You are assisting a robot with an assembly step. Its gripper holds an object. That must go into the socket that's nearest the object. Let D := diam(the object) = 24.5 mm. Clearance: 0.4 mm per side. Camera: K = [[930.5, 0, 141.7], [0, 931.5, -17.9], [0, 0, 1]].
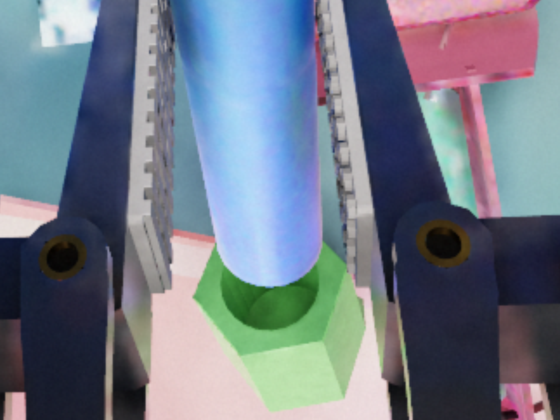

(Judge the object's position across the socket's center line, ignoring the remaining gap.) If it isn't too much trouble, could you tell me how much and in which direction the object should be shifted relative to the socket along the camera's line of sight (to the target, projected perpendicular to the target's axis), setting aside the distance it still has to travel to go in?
2.9 mm away from the camera
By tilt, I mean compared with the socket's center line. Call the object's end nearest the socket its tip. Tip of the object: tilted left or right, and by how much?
Left by 7.4°
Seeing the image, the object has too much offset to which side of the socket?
The right
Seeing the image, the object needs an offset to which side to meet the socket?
The left
